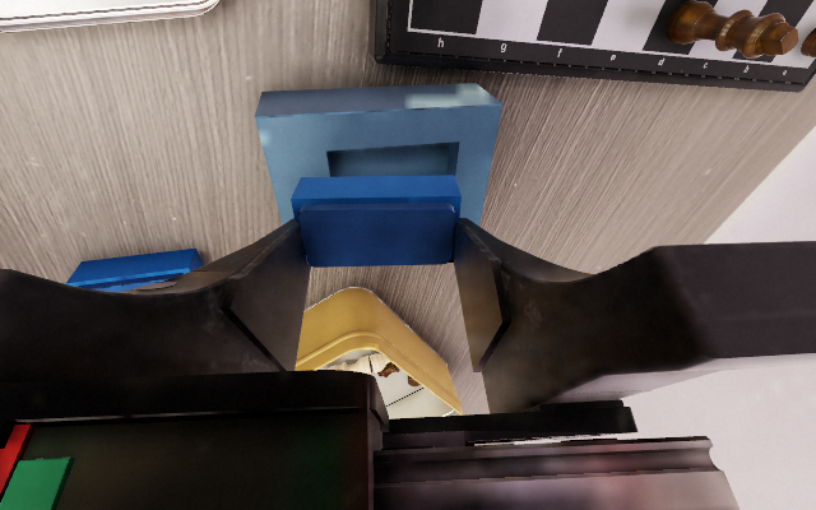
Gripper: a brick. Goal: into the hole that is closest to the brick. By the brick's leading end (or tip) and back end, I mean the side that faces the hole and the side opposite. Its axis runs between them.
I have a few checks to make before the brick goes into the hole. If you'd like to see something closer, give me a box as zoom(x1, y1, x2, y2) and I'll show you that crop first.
zoom(250, 30, 550, 330)
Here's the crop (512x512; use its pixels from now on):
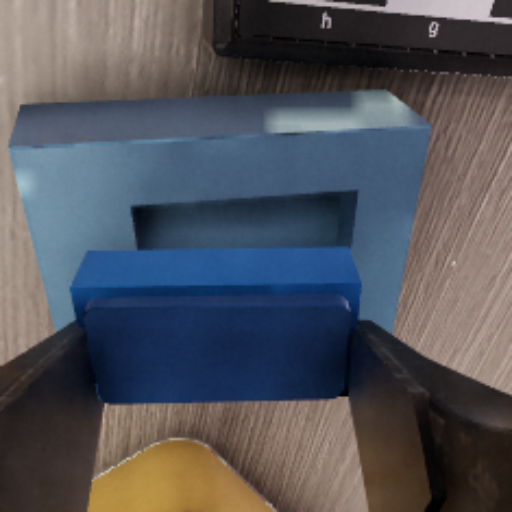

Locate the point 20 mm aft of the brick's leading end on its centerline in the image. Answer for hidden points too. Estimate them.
[220, 348]

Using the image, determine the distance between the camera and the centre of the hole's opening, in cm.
18.4 cm

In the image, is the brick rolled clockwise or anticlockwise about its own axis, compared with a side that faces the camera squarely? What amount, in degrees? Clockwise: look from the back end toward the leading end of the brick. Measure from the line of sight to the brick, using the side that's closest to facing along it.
anticlockwise, 5°

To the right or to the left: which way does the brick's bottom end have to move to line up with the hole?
right

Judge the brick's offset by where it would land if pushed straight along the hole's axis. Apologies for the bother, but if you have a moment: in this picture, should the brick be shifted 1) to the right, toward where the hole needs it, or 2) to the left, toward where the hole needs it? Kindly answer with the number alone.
1

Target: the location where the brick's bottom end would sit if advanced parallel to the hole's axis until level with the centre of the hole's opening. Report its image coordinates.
[206, 252]

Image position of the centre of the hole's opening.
[248, 251]

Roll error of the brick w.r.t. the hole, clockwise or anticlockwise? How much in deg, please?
0°

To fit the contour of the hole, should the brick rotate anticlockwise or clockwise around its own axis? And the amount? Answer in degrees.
0°

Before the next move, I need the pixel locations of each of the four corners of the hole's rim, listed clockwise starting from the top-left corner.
[130, 206], [358, 190], [346, 288], [144, 308]

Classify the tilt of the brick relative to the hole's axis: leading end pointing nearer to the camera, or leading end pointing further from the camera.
further

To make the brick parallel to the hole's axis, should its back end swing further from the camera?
yes

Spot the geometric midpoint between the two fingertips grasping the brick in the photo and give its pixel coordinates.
[220, 313]

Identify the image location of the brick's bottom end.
[221, 306]

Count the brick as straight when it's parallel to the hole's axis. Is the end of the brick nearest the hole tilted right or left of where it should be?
right

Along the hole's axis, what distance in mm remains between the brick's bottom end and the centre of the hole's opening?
29.2 mm

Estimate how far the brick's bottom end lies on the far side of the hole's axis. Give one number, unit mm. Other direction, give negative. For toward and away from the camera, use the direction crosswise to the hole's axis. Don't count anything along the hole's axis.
-4.2

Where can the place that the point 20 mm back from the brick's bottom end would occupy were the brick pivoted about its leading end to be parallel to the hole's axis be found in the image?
[235, 352]

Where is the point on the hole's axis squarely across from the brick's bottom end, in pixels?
[269, 303]
